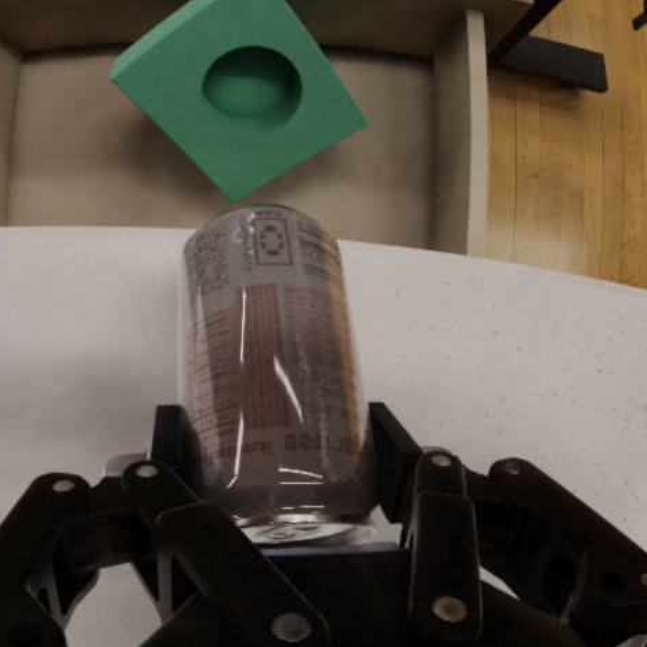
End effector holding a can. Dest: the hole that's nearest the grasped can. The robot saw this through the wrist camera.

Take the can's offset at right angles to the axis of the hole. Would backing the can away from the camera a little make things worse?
No
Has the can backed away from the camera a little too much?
No
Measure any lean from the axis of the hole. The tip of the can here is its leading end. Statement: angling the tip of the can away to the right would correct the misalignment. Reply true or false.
false
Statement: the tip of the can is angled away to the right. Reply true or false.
true
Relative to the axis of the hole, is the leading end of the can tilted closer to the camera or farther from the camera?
Closer
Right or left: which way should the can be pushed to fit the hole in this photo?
It should be pushed to the right.
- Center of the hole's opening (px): [252, 92]
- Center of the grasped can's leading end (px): [258, 247]
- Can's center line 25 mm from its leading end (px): [264, 303]
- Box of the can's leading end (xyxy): [193, 201, 322, 285]
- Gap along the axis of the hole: 152.0 mm
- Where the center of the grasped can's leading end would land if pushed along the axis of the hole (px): [226, 88]
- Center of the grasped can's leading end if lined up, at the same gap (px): [298, 252]
